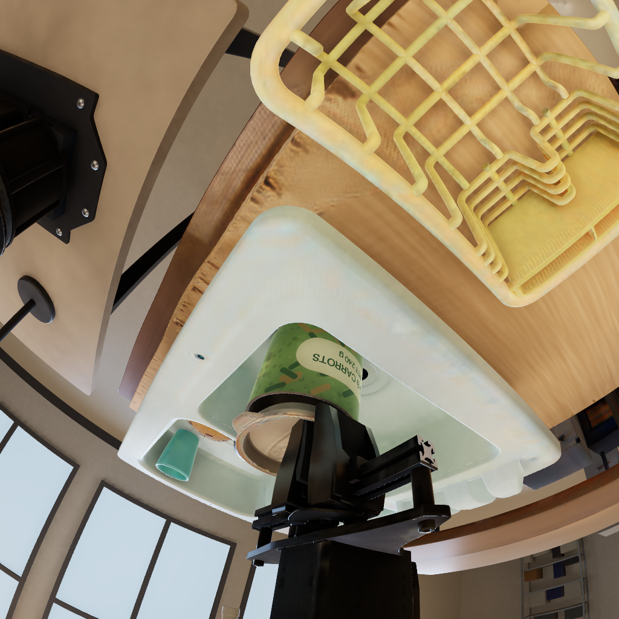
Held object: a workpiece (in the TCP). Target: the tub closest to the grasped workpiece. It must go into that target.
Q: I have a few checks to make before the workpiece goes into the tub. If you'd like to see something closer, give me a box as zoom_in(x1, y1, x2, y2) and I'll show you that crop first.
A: zoom_in(170, 340, 390, 560)
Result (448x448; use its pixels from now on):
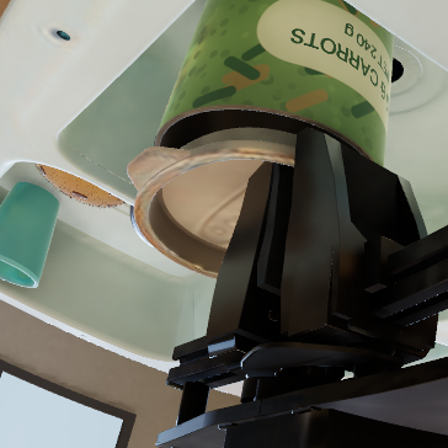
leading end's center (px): x=258, y=198
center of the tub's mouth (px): x=265, y=176
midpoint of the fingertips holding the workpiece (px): x=330, y=158
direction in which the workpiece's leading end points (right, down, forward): [0.07, -0.52, 0.85]
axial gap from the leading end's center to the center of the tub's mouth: 7 mm
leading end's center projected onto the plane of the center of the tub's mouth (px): x=263, y=176

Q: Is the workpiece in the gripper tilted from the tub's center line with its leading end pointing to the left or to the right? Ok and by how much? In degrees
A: left, 5 degrees

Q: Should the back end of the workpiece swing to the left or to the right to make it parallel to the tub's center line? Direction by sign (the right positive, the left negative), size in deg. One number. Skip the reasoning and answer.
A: -5

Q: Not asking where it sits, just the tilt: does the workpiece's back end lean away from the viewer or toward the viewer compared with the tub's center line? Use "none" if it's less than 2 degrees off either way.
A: toward

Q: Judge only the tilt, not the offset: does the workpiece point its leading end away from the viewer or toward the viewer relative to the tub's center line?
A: away
